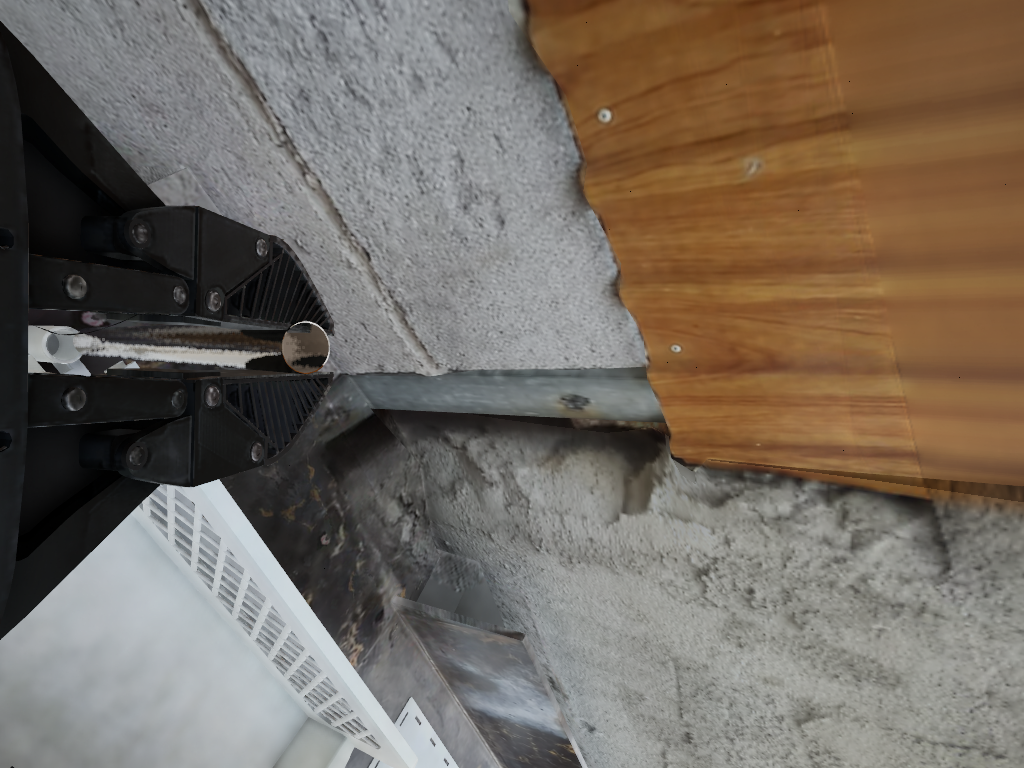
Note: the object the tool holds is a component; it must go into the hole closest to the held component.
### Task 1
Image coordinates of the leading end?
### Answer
[90, 341]

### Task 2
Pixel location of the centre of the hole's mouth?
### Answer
[64, 344]

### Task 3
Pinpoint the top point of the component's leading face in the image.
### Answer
[90, 327]

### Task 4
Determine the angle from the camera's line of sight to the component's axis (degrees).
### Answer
13°

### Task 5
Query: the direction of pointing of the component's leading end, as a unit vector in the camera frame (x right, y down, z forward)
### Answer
[-0.75, -0.06, 0.65]

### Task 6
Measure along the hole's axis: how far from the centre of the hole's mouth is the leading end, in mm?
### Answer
3 mm

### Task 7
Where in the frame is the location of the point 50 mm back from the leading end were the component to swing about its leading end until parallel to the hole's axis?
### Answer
[137, 343]

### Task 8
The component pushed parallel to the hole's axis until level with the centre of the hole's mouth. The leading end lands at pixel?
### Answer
[87, 341]

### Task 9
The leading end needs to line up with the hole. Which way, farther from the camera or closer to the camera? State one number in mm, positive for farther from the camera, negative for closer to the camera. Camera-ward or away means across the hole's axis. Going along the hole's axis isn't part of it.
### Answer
-11

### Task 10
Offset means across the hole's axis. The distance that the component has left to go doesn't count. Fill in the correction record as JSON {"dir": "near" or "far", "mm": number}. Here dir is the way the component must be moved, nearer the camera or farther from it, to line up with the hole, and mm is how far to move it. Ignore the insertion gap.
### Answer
{"dir": "near", "mm": 11}

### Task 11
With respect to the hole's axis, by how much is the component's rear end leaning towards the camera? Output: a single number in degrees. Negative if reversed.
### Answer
10

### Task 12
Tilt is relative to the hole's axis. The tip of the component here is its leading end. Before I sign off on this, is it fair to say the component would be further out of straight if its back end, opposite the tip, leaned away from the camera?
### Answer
No
